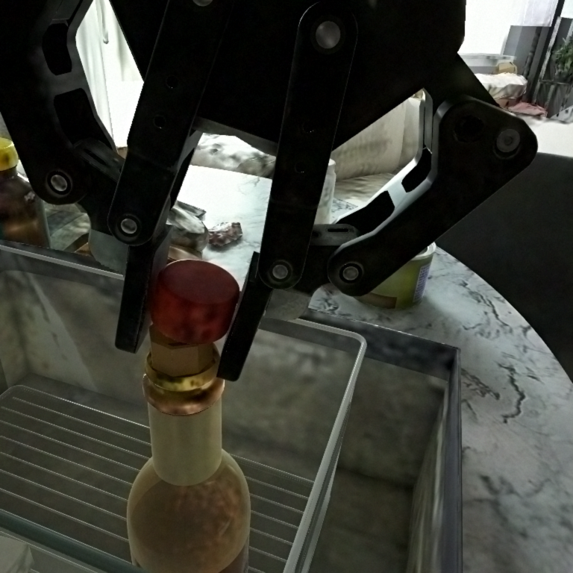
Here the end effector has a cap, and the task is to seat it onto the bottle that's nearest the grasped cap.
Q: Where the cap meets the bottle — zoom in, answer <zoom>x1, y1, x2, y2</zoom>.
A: <zoom>120, 250, 250, 380</zoom>
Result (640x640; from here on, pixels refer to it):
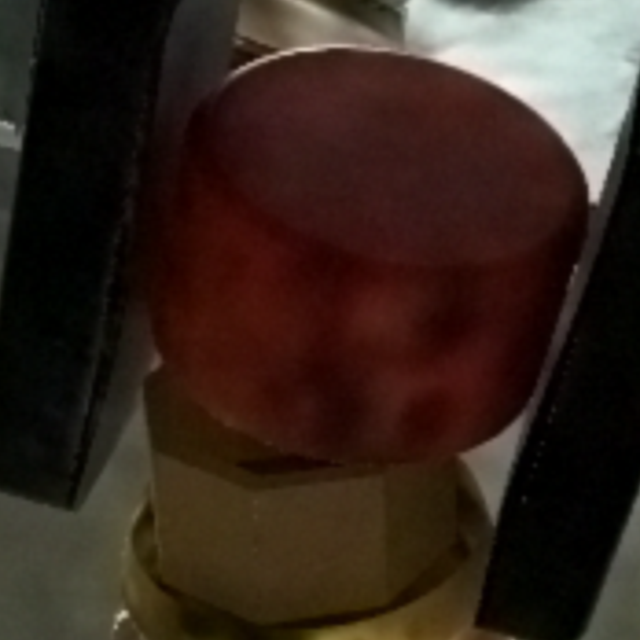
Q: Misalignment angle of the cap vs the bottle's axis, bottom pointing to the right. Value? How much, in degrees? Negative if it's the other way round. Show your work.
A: Bottom at (348, 333)
10 mm back along its center line: (379, 204)
If it were straight, that would be at (344, 194)
The difference has a component of 34.8 px to the right
At about 16.99 px/mm, that's 34.8 / 16.99 = 2.0 mm
Its top leans asin(2.0 / 10) = 12° that way, so its bottom points to the left
Final answer: -12
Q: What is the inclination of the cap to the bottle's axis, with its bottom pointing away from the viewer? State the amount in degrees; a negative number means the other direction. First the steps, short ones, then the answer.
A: If it were straight, the cap would be seen about 56° from end-on
It's seen about 52° from end-on
Its top leans 56 - 52 = 4° toward the viewer, so its bottom points away from the viewer
Final answer: 4
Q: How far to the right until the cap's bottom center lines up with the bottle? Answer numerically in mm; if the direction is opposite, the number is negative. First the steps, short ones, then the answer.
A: Bottom at (348, 333), bottle at (300, 395)
Gap along the axis ≈ 3.8 mm
Pushed straight on, it lands at (350, 383)
Its miss has a component of 50.3 px to the right
Scale that way ≈ 16.34 px/mm
Offset = 50.3 / 16.34 = 3.1 mm
Final answer: -3.1
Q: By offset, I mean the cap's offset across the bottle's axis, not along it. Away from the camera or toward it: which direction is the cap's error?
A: Away from the camera.
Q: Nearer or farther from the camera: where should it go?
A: nearer
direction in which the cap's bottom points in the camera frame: [-0.29, 0.81, 0.52]
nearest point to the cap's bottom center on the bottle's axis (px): (298, 344)
